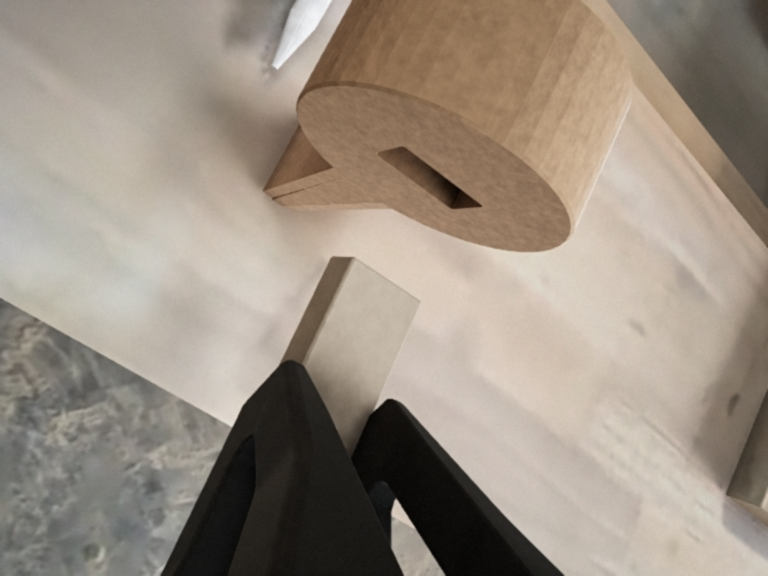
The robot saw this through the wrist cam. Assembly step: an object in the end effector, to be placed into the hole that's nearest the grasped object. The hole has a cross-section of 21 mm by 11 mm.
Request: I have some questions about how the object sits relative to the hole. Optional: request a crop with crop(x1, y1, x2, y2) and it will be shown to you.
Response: crop(220, 70, 560, 410)
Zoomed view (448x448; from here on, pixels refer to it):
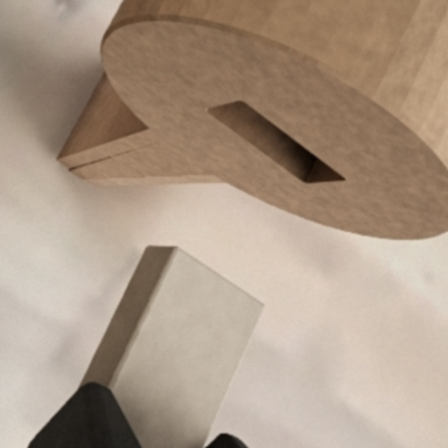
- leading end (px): (207, 275)
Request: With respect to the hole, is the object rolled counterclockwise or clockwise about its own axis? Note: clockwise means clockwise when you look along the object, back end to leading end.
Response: clockwise
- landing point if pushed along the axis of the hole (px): (272, 144)
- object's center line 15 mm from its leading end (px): (163, 369)
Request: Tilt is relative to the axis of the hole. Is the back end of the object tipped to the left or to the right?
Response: right
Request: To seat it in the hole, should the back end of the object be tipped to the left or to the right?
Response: left
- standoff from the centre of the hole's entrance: 0.0220 m
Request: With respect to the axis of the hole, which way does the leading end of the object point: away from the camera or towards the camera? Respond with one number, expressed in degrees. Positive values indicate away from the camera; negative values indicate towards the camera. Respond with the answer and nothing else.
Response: +3
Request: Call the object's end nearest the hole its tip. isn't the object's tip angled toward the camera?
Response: no
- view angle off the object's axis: 76°
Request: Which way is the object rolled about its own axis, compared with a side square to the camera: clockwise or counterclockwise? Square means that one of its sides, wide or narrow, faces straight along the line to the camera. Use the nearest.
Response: clockwise
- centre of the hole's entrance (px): (275, 144)
